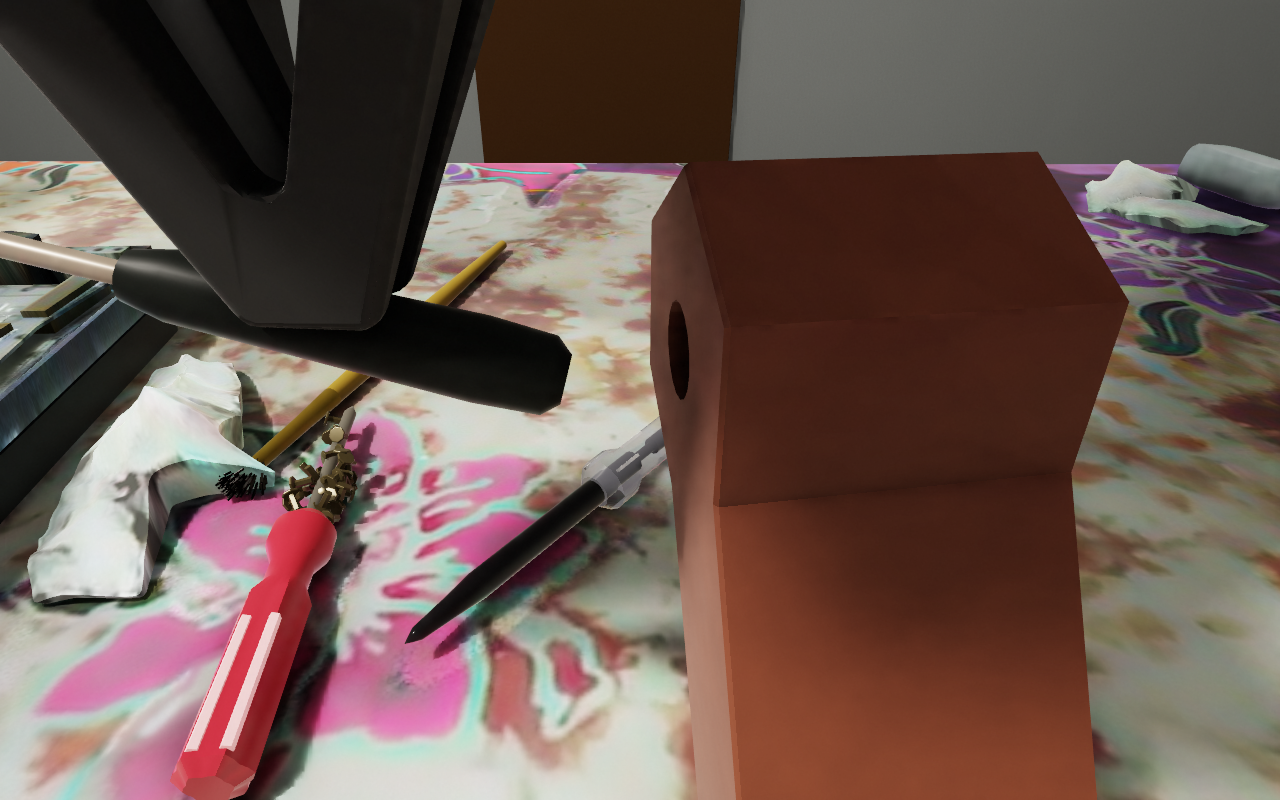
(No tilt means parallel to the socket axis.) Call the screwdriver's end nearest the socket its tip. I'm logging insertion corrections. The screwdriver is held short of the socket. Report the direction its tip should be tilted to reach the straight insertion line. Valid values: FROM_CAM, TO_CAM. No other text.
FROM_CAM
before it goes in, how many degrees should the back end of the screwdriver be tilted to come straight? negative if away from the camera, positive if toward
+3°
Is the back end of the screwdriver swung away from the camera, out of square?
Yes
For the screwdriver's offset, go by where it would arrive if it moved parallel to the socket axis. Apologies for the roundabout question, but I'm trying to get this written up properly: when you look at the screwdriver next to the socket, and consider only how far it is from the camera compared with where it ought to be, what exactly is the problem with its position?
It's too close to the camera
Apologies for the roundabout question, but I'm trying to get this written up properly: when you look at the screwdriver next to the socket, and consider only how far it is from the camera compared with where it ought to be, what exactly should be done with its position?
Move it farther from the camera
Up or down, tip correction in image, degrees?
Up 18°
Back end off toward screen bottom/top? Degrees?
Toward screen top, 18°
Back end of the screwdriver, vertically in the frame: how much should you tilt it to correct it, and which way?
18°, down
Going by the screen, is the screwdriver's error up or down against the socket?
The error is down on the screen.
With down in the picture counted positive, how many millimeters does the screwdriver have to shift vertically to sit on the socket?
-2.7 mm
